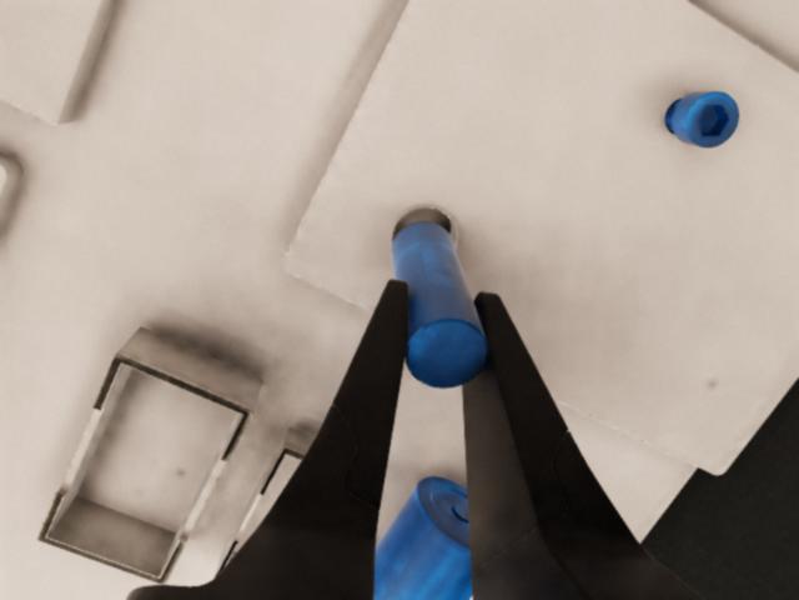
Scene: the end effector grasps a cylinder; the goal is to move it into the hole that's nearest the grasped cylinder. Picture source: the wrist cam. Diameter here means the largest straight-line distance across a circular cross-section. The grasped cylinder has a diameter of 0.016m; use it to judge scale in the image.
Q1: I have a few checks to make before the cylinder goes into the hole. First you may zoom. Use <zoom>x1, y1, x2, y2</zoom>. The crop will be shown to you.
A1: <zoom>290, 170, 510, 390</zoom>
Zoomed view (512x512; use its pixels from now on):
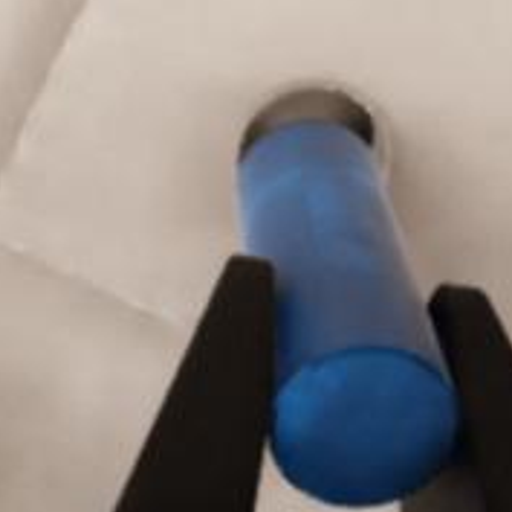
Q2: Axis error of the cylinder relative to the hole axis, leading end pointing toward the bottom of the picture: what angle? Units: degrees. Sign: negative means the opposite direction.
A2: -10
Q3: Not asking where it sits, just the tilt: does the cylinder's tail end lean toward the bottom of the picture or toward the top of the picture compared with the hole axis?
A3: Down
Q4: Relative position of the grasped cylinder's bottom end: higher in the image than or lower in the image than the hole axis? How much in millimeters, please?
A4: Lower, 0.7 mm
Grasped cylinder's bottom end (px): (307, 185)
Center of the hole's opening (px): (314, 163)
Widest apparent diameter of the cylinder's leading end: 145 px
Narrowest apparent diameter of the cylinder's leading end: 131 px
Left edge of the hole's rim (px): (239, 164)
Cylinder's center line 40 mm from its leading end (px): (351, 375)
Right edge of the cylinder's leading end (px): (379, 183)
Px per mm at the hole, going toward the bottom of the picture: 8.5
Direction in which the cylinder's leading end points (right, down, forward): [-0.07, -0.48, 0.88]
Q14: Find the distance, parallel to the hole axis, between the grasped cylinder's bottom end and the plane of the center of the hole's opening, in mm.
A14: Hard to tell from nearly end-on: probably 0 to 13 mm. A side view would settle it.
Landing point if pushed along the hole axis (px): (301, 169)
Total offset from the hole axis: 1.6 mm
